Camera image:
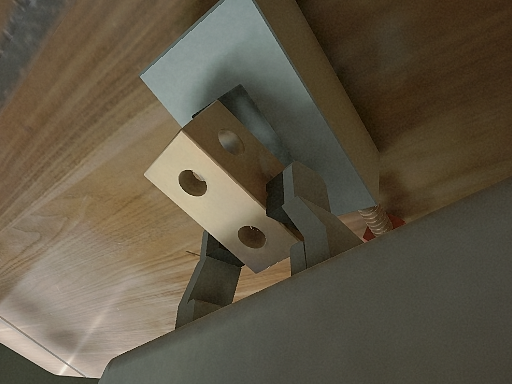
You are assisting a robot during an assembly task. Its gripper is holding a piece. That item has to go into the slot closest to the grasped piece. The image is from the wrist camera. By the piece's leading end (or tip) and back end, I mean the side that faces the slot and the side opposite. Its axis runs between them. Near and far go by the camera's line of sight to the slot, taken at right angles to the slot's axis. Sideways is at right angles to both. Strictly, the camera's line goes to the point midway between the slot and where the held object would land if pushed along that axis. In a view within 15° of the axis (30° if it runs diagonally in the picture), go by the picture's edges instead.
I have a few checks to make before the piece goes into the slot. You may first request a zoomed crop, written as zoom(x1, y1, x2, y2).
zoom(130, 0, 390, 260)
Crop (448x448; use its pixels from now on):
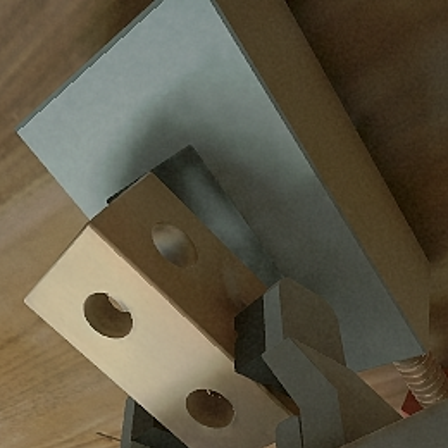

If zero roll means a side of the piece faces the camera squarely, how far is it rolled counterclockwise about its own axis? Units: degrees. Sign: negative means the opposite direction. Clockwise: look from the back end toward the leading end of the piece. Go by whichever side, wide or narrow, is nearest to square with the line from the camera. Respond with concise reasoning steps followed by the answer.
Across its leading end, its midline runs from x=117, y=208 to x=286, y=371
Square to the camera, that would run from x=104, y=228 to x=303, y=357
So it's rolled about 14° clockwise
Answer: -14

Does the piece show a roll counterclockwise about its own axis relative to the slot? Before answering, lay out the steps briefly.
Across its leading end, its midline runs from x=117, y=208 to x=286, y=371
Matched to the slot, that would run from x=134, y=193 to x=266, y=380
So it's rolled about 13° counterclockwise
Answer: yes

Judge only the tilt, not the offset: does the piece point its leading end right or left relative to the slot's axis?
right

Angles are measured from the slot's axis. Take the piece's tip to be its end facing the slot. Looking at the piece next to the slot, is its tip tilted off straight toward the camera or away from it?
Its tip is tilted off away from the camera.

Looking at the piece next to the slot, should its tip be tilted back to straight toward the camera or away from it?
Its tip should be tilted back toward the camera.

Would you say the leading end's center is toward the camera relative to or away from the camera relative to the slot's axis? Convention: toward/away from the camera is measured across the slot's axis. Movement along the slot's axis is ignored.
away

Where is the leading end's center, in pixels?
x=205, y=293

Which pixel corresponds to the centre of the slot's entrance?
x=217, y=269

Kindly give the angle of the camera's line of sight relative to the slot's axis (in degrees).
38°

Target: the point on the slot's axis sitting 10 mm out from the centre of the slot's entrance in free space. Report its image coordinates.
x=206, y=291

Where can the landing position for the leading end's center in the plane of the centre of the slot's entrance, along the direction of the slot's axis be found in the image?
x=214, y=275

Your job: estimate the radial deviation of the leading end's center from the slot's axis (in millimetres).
2.2 mm
